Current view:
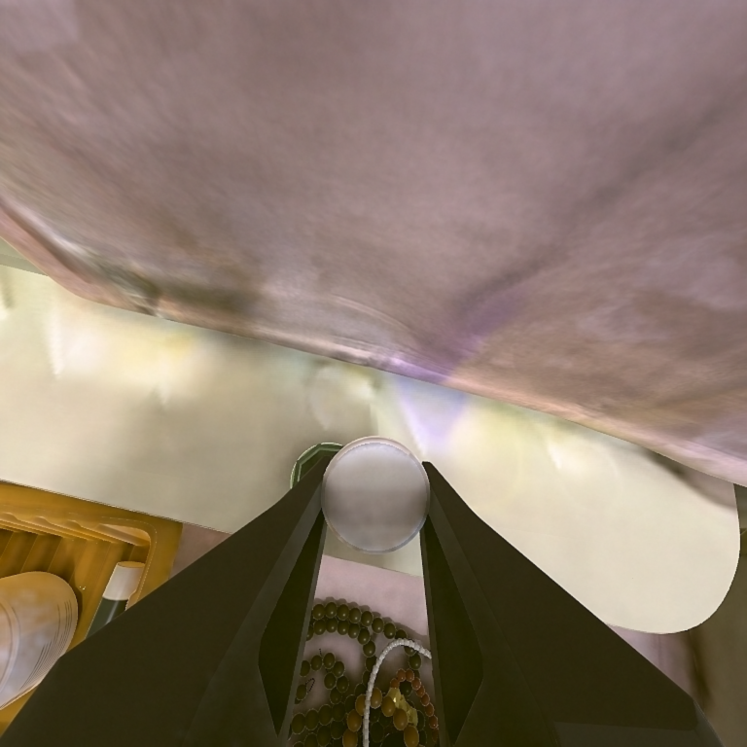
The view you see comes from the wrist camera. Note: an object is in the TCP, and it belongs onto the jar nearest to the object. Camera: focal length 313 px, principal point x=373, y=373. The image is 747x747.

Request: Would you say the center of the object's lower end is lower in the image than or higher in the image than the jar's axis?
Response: Lower
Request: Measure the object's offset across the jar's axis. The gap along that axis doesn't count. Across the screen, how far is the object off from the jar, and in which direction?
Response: 15.0 mm to the right
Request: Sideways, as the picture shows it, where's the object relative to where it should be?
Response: Too far right
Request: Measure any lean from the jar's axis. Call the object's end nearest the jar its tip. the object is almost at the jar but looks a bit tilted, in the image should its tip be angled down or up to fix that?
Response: its tip should be angled down.
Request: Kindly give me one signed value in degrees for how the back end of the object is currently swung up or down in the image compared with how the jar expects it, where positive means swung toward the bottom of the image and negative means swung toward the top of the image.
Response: +12°
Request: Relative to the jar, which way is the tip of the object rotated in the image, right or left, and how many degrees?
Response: Right, 7 degrees
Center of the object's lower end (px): x=375, y=488
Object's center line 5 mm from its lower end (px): x=375, y=491
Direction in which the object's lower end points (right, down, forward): [0.00, 0.18, 0.98]
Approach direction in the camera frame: [-0.12, 0.38, 0.92]
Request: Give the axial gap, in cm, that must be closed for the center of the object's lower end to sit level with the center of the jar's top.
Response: Unclear from nearly end-on: about 1.40 to 2.70 cm. A side view would help.
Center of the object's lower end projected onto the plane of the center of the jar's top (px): x=367, y=491
